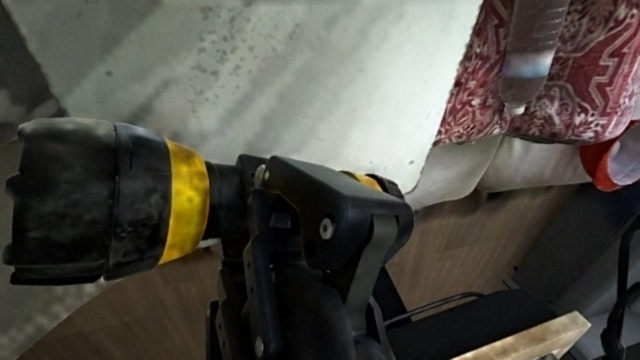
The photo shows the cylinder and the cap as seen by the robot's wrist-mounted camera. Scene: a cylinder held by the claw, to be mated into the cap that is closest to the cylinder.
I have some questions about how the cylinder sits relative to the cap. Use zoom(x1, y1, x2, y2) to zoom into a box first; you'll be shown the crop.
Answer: zoom(150, 90, 420, 360)
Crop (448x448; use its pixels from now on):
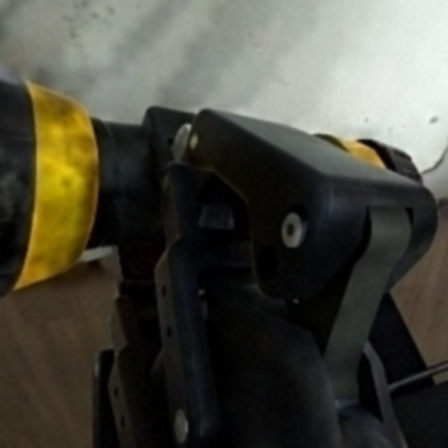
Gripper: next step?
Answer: Swing the cylinder's rear end 4° up in the image and 3° farther from the camera, pivoting on its leading end. Shift the cylinder 2.4 mm farther from the camera. Then guide it straight in.
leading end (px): (351, 186)
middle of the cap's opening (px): (359, 187)
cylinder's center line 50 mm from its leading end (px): (277, 185)
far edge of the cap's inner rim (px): (327, 183)
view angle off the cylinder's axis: 40°
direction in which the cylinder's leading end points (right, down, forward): [0.75, 0.06, 0.65]
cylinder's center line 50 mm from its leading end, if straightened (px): (275, 176)
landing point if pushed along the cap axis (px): (362, 187)
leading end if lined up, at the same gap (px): (348, 186)
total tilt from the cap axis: 5°
